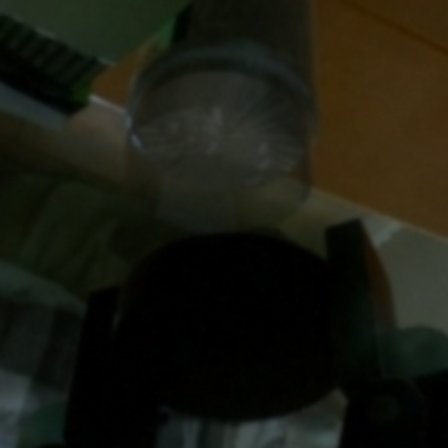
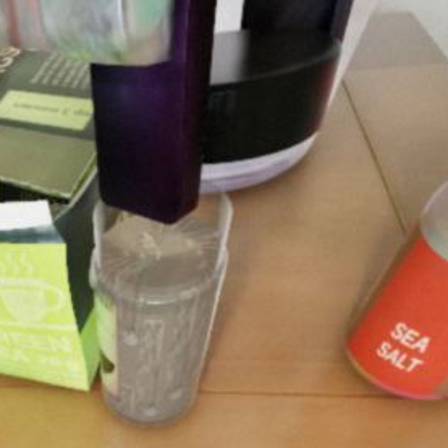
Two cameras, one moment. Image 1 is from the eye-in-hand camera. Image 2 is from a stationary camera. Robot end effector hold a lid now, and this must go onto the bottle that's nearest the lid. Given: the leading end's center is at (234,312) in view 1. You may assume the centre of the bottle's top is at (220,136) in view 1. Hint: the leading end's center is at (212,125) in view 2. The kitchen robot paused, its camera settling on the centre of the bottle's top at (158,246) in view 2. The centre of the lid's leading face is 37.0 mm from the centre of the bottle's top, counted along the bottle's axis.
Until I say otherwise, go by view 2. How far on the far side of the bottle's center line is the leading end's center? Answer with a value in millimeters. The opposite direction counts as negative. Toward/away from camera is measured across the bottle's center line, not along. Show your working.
View 2: leading end at (212,125), bottle at (158,246)
View 1: leading end at (234,312), bottle at (220,136)
Let g be the gap along the axis, d the offset away from view 2's camera, and s the offset to the right in view 2
s ≈ 10.5 mm
In view 2 it looks 25.3 mm out along the axis: 0.8 g + 0.59 d - 0.03 s = 25.3
In view 1 it looks 34.2 mm out along the axis: 0.72 g - 0.62 d + 0.32 s = 34.2
Solving: g = 37.0 mm, d = -6.8 mm
Final answer: -6.8
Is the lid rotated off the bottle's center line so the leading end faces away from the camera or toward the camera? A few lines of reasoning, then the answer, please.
If it were straight, the lid would be seen about 66° from end-on
It's seen about 74° from end-on
Its back end leans 74 - 66 = 8° away from the camera, so its leading end points toward the camera
Final answer: toward
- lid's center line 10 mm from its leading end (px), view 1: (233,353)
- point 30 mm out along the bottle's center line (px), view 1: (209,248)
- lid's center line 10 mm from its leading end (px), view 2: (218,68)
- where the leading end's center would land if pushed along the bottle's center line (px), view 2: (191,262)
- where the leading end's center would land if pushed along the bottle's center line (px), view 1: (244,172)
